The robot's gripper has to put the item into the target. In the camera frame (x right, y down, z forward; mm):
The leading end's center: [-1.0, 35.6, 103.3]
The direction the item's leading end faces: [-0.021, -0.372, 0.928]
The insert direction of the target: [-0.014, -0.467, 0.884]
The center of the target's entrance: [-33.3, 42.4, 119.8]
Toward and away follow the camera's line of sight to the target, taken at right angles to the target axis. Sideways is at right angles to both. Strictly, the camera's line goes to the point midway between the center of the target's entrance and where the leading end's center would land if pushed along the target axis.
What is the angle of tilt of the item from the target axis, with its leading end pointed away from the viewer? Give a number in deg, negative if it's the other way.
6
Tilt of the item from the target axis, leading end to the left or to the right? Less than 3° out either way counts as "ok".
ok
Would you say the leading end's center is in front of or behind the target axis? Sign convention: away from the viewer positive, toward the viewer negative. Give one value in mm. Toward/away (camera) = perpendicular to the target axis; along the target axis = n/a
-19
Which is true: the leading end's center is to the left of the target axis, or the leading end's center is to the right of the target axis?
Right
